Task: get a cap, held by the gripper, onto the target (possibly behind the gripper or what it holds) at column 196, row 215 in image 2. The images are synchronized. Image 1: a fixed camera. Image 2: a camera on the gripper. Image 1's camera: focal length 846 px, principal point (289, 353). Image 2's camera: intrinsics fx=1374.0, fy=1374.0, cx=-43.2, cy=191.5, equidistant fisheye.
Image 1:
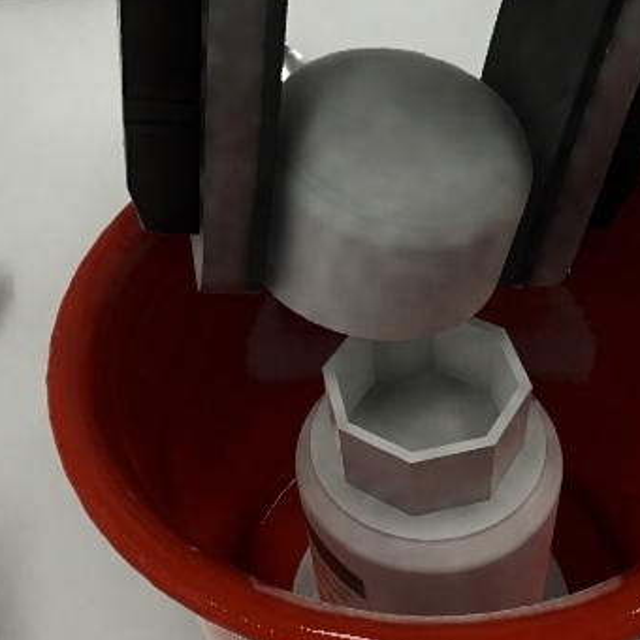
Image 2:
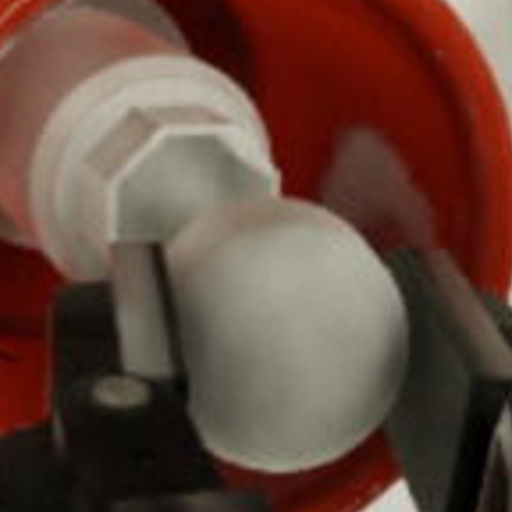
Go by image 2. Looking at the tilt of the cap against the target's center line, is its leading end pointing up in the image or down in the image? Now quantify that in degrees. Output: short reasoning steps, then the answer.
Leading end at (266, 324)
10 mm back along its center line: (281, 342)
If it were straight, that would be at (299, 354)
The difference has a component of 12.2 px up in the image
At about 7.91 px/mm, that's 12.2 / 7.91 = 1.5 mm
Its rear end leans asin(1.5 / 10) = 9° that way, so its leading end points down in the image
=> Down, 9 degrees
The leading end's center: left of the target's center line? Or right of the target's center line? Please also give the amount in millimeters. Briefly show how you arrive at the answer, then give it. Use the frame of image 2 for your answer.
Leading end at (266, 324), target at (196, 215)
Gap along the axis ≈ 17.5 mm
Pushed straight on, it lands at (216, 279)
Its miss has a component of 24.1 px right
Scale that way ≈ 6.93 px/mm
Offset = 24.1 / 6.93 = 3.5 mm
=> Right, 3.5 mm
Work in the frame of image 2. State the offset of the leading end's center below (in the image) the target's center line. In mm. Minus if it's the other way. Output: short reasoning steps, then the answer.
Leading end at (266, 324), target at (196, 215)
Gap along the axis ≈ 17.5 mm
Pushed straight on, it lands at (216, 279)
Its miss has a component of 66.1 px down in the image
Scale that way ≈ 7.1 px/mm
Offset = 66.1 / 7.1 = 9.3 mm
=> 9.3
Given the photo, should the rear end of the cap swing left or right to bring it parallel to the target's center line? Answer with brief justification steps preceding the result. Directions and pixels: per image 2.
Leading end at (266, 324)
10 mm back along its center line: (281, 342)
If it were straight, that would be at (299, 354)
The difference has a component of 18.3 px left
At about 7.71 px/mm, that's 18.3 / 7.71 = 2.4 mm
Its rear end leans asin(2.4 / 10) = 14° that way, so its leading end points right
=> Right
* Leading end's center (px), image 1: (370, 231)
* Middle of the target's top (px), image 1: (422, 376)
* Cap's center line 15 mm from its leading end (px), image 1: (401, 133)
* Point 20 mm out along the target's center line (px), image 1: (420, 259)
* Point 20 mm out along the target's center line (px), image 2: (254, 261)
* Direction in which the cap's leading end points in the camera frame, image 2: [0.05, -0.11, 0.99]
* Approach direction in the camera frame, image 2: [-0.19, -0.26, 0.95]
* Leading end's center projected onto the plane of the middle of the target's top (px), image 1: (377, 331)
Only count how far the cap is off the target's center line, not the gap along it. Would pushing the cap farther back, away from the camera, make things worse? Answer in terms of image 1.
Yes
